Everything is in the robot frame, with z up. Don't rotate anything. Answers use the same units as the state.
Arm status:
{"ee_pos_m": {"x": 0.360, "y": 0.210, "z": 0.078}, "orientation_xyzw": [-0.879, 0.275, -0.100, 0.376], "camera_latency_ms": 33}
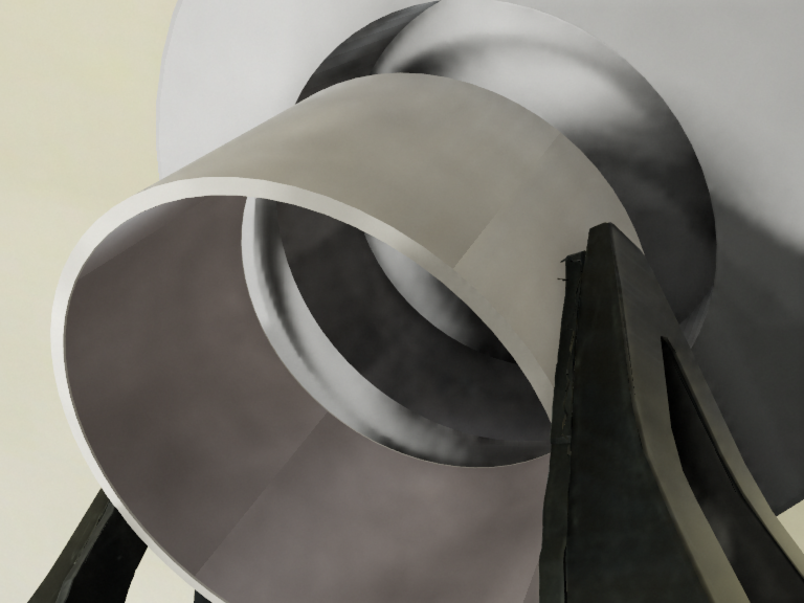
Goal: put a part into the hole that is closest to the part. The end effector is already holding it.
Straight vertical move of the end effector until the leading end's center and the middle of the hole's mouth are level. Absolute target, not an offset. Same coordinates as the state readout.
{"x": 0.360, "y": 0.210, "z": 0.074}
